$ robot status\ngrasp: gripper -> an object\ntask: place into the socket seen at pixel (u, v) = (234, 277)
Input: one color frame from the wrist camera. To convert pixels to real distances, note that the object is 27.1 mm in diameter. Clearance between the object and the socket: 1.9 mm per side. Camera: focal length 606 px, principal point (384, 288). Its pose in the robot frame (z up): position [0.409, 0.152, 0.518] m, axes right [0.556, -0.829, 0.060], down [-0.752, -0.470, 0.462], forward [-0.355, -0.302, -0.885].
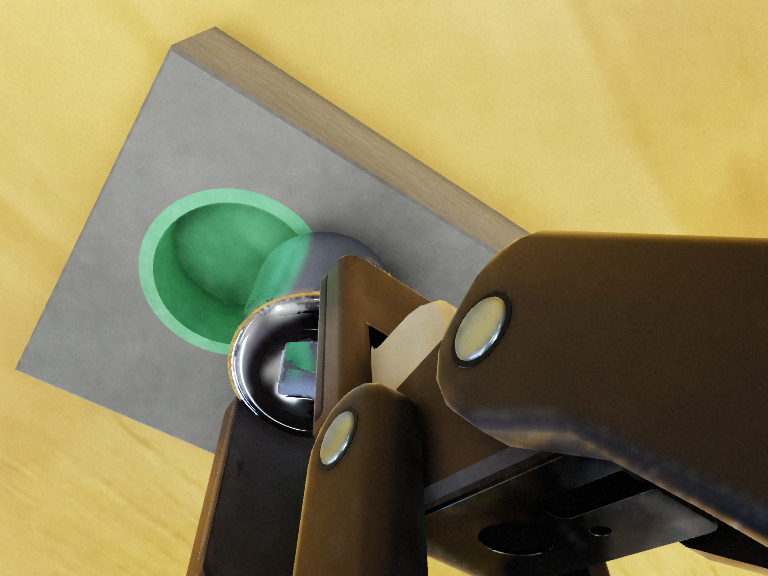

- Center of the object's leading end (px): (325, 294)
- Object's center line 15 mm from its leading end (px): (319, 333)
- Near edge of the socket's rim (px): (246, 204)
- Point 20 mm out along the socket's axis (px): (215, 332)
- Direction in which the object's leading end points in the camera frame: [-0.02, -0.44, 0.90]

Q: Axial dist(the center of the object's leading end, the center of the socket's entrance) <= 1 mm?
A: Yes
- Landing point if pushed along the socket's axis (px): (325, 292)
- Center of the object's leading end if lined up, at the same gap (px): (234, 280)

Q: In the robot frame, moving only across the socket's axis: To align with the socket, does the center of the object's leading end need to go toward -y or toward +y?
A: +y

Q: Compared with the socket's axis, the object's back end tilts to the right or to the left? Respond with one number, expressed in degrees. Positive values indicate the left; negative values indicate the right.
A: 3

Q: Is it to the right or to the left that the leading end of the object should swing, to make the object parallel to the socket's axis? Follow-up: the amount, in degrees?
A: Left, 3°

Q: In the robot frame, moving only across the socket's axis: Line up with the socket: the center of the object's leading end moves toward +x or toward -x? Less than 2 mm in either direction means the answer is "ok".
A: -x

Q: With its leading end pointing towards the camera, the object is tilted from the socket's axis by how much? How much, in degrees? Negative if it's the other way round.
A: -1

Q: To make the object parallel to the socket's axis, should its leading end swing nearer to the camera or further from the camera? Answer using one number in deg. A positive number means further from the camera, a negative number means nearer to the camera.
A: -1

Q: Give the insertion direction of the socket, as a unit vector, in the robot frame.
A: [0.00, 0.00, -1.00]

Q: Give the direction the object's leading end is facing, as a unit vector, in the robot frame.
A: [0.00, -0.05, -1.00]

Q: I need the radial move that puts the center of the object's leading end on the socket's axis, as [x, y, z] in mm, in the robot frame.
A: [-6.6, 16.6, 0.0]
